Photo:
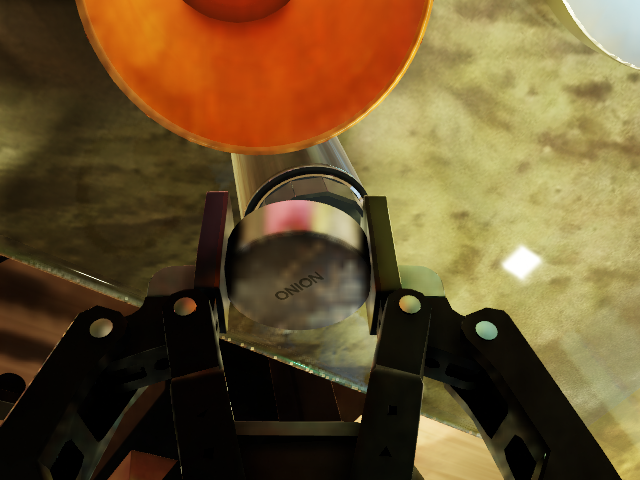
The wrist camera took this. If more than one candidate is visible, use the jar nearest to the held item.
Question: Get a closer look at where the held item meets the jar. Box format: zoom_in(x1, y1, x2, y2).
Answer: zoom_in(160, 100, 460, 400)
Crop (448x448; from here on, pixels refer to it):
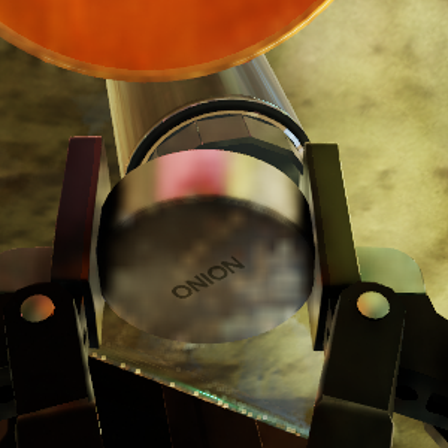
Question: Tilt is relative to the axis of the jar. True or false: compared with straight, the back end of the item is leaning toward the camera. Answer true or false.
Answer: false
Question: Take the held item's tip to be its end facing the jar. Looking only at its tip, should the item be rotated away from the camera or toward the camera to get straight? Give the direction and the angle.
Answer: Away from the camera, 5.6°
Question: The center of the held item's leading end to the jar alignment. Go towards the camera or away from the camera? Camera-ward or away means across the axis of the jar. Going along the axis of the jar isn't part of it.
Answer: Away
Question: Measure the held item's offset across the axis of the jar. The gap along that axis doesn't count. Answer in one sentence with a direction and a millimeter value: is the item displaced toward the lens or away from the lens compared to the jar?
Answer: It is displaced 2 mm toward the lens.
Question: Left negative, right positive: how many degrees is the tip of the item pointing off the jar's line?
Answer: 11.3°
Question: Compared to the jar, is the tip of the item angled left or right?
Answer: Right.
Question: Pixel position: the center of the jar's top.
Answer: (231, 214)
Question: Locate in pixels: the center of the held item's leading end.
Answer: (206, 231)
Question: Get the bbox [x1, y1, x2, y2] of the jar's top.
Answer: [142, 136, 316, 282]
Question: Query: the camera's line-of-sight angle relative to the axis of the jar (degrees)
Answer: 37.5°
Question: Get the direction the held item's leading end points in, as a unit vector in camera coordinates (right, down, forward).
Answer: [-0.03, -0.69, 0.72]
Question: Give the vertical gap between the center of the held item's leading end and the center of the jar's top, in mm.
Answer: 5 mm
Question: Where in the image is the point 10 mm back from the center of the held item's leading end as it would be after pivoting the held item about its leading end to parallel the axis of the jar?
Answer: (215, 261)
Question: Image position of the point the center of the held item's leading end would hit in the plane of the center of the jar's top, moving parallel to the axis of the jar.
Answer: (202, 216)
